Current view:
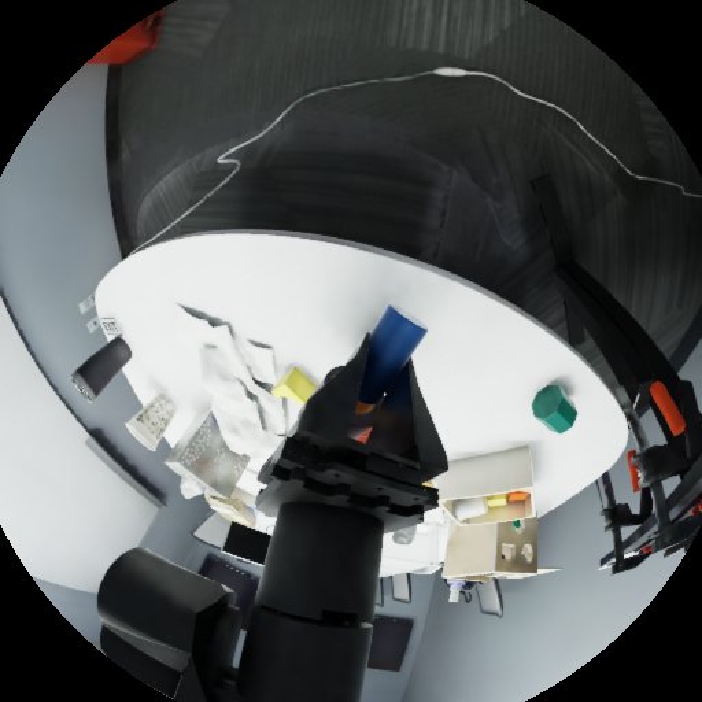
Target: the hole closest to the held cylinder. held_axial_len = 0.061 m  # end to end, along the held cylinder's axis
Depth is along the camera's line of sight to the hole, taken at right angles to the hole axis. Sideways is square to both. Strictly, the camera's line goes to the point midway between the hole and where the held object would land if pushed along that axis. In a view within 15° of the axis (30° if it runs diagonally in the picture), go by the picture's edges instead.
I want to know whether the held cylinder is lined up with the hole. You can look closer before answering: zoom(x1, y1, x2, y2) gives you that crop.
zoom(260, 300, 430, 470)
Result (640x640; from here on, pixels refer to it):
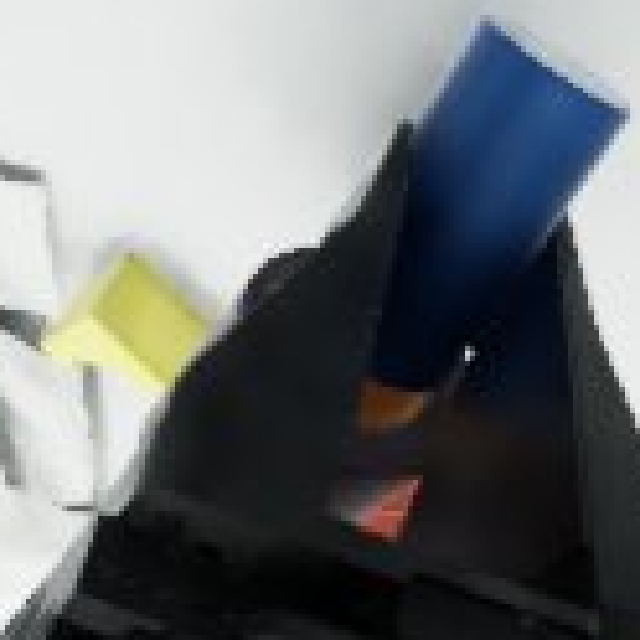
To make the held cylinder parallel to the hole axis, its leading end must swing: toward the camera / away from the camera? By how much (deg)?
Away, 19 deg
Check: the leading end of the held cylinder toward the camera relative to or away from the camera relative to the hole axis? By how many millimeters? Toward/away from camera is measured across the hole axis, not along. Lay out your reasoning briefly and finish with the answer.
Leading end at [376, 340], hole at [360, 354]
Gap along the axis ≈ 8.3 mm
Pushed straight in, it lands at [354, 362]
Its miss has a component of 10.0 px toward the camera
Scale that way ≈ 3.84 px/mm
Offset = 10.0 / 3.84 = 2.6 mm
Final answer: Toward, 2.6 mm
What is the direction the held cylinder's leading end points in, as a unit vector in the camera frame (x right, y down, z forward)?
[-0.49, 0.80, 0.35]
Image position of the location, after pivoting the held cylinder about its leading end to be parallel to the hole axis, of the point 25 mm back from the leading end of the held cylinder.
[450, 265]
